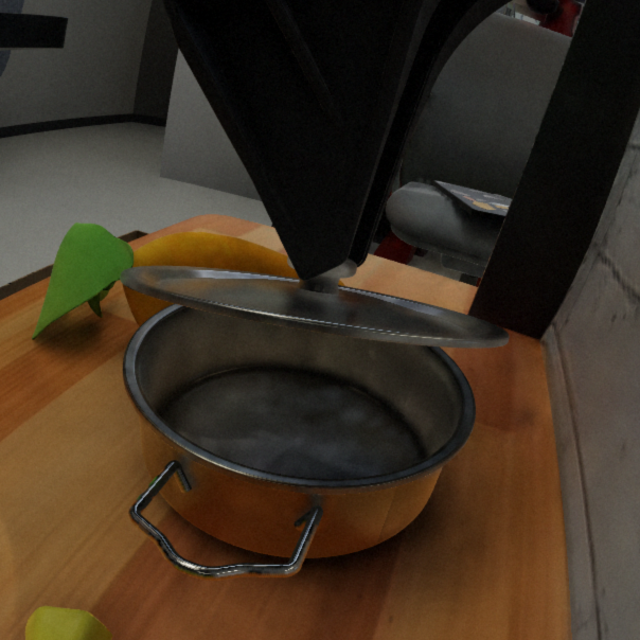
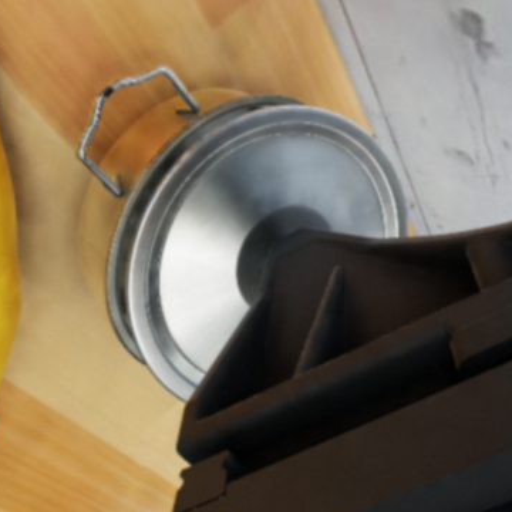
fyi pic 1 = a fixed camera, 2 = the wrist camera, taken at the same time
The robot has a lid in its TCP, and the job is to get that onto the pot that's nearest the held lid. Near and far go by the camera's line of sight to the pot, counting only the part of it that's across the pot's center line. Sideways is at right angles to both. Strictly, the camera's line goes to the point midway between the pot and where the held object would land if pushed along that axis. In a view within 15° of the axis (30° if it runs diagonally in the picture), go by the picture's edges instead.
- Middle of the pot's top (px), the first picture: (304, 360)
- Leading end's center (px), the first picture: (314, 305)
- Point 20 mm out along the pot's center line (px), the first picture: (316, 294)
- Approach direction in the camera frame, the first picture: [-0.24, 0.85, 0.47]
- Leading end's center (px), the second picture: (283, 257)
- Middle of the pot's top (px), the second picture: (246, 235)
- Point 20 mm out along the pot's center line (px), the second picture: (285, 259)
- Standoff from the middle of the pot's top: 17.6 mm
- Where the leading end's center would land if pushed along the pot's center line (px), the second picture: (249, 236)
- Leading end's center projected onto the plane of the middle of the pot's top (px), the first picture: (304, 363)

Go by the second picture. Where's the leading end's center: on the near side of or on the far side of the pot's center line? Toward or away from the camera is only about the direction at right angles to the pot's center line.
Far side

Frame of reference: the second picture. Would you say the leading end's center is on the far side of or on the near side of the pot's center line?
Far side

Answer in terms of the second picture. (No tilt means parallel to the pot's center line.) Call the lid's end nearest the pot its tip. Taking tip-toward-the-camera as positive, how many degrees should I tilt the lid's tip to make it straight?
18 degrees

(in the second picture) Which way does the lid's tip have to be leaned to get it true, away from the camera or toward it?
Toward
